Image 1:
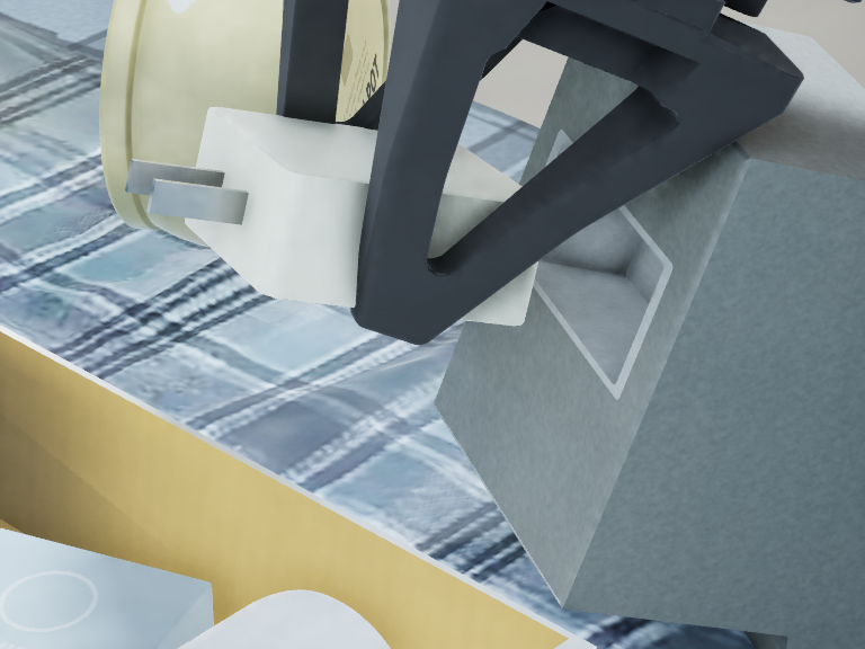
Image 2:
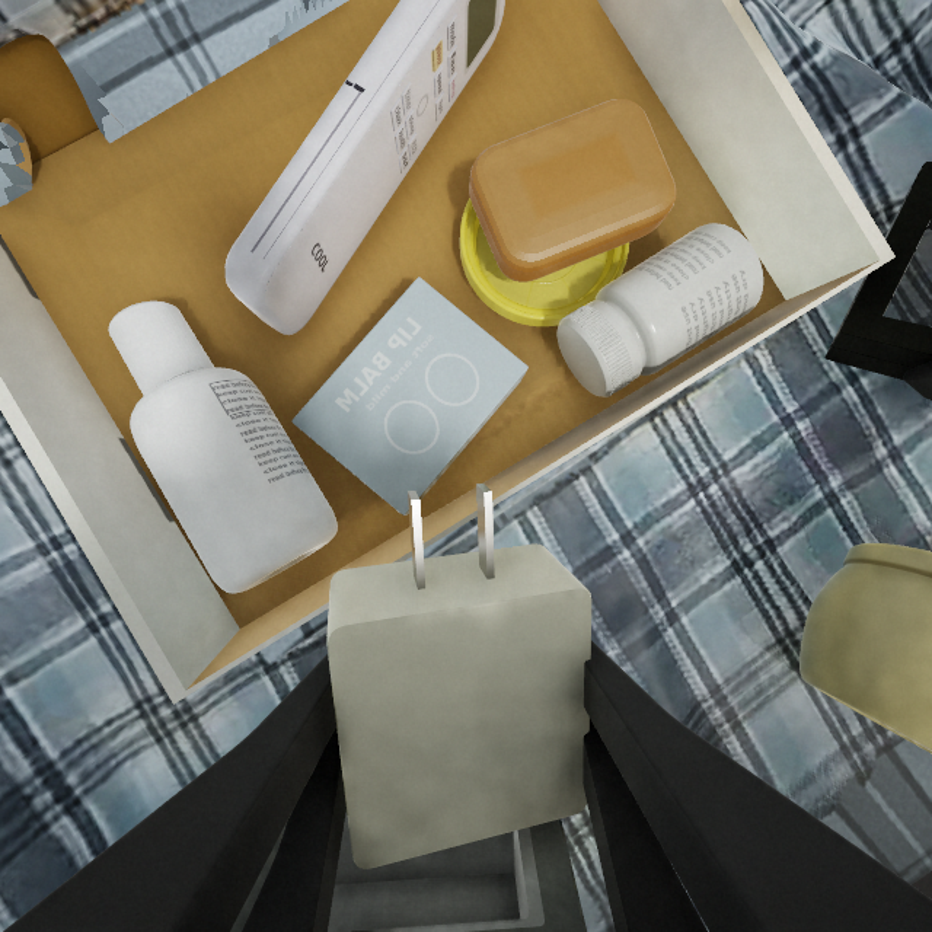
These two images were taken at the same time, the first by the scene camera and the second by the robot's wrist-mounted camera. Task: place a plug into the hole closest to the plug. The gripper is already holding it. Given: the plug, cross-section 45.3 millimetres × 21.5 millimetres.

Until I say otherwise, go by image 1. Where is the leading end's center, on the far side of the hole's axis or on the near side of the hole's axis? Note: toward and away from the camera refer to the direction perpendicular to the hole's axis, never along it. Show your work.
Image 1: leading end at (491, 231), hole at (588, 260)
Image 2: leading end at (464, 794), hole at (407, 861)
Let g be the gap along the axis, d the offset away from image 1's camera, and s the offset downward in image 1
s ≈ -2.0 mm
In image 1 it looks 17.6 mm out along the axis: 0.88 g + 0.48 d = 17.6
In image 2 it looks 13.0 mm across the axis (right is positive): 0.97 d - 0.23 s = 13.0
Solving: g = 12.9 mm, d = 12.9 mm
So: Far side
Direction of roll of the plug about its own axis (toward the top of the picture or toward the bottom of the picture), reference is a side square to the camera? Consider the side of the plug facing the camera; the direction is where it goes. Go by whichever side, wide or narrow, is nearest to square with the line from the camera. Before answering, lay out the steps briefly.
Across its leading end, its midline runs from (478, 289) to (505, 173)
Square to the camera, that would run from (483, 292) to (499, 170)
So it's rolled about 13° toward the bottom of the picture
So: Down
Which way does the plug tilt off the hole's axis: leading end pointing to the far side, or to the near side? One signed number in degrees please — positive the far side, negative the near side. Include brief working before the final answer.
If it were straight, the plug would be seen about 63° from end-on
It's seen about 64° from end-on
Its back end leans 64 - 63 = 1° to the far side, so its leading end points to the near side
So: -1
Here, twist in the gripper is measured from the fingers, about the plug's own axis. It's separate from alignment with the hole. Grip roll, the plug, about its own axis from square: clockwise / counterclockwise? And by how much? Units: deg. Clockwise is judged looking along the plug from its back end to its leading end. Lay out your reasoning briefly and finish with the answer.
Across its leading end, its midline runs from (478, 289) to (505, 173)
Square in the fingers, that would run from (473, 284) to (510, 177)
So it's rolled about 12° counterclockwise
So: 12 degrees counterclockwise
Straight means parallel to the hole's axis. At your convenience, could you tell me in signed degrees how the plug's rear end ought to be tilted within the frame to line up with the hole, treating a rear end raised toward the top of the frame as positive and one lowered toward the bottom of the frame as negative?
+3°
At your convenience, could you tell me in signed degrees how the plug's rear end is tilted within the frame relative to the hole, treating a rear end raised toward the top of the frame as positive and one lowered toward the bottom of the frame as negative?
-3°
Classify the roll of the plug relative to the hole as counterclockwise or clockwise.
Counterclockwise
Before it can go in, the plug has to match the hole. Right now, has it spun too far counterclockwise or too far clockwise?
counterclockwise
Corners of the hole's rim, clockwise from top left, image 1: (563, 140), (664, 265), (614, 386), (518, 255)
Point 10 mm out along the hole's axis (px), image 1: (538, 251)
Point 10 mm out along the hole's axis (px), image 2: (403, 824)
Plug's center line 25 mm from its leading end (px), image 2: (459, 690)
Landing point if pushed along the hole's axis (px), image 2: (467, 841)
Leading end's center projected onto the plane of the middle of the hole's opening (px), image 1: (555, 243)
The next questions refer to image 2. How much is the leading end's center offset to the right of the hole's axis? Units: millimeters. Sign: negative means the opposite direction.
12.9
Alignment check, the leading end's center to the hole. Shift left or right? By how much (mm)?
12.9 mm left
